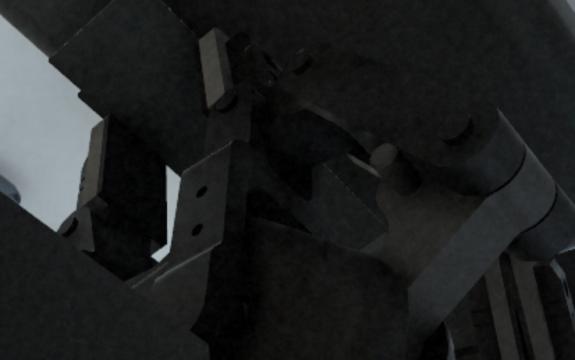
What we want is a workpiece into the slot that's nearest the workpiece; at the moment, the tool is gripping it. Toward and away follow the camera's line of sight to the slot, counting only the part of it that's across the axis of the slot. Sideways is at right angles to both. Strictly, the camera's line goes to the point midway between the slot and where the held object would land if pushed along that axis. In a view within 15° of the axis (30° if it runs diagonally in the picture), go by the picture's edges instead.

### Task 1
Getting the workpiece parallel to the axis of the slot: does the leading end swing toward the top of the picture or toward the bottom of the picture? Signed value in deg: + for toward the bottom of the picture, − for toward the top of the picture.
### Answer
1

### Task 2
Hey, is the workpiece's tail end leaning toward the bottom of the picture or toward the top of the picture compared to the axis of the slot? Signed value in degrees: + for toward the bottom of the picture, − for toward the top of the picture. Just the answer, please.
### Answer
1

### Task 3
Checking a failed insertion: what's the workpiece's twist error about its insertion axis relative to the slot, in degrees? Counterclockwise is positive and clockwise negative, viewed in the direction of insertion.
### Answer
20°

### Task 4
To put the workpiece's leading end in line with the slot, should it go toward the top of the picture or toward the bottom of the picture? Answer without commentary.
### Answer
up

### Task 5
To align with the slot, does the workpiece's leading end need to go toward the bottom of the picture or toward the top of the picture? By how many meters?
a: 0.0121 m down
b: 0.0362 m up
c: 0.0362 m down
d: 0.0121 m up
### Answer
d

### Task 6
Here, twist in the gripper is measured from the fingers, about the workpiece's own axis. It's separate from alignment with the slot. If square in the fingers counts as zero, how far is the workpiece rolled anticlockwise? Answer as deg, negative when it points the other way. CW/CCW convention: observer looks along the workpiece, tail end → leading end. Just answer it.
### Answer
2

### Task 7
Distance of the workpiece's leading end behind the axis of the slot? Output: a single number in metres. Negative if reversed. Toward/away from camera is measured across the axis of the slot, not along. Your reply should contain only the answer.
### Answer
-0.0063

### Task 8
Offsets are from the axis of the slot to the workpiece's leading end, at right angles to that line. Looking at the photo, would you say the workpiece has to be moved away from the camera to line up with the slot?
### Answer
Yes

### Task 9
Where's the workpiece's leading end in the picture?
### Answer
(346, 258)

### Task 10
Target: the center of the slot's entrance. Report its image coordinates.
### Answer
(486, 346)

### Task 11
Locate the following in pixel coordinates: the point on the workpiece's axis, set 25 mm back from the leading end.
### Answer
(296, 212)

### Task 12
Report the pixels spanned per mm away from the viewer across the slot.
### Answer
2.3

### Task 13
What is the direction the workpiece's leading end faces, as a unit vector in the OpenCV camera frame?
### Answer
[0.65, 0.62, 0.44]

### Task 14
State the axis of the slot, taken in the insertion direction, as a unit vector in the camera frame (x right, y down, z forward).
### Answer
[0.64, 0.63, 0.43]
